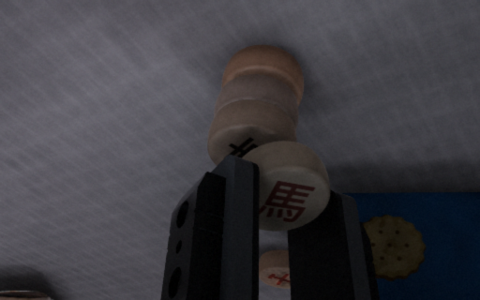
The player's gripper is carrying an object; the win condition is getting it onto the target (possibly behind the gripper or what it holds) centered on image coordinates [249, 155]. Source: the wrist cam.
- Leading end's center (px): [277, 173]
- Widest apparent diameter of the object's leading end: 91 px
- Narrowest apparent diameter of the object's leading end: 63 px
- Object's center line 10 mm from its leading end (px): [283, 201]
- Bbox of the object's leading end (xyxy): [232, 139, 322, 203]
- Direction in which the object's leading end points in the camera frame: [-0.10, -0.67, 0.74]
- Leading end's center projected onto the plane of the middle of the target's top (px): [278, 157]
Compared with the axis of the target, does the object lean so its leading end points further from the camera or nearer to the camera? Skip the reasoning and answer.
Further
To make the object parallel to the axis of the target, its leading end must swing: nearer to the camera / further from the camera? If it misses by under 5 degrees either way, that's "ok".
Nearer
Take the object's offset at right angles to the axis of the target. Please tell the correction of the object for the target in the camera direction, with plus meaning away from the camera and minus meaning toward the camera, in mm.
+0.7 mm
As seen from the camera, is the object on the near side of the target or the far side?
near
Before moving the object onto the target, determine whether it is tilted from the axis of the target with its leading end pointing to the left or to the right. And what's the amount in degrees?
Left, 12.9 degrees
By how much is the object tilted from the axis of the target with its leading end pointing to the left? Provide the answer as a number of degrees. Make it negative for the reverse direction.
12.9
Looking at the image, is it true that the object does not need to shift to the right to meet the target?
Yes
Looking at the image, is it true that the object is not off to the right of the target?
No
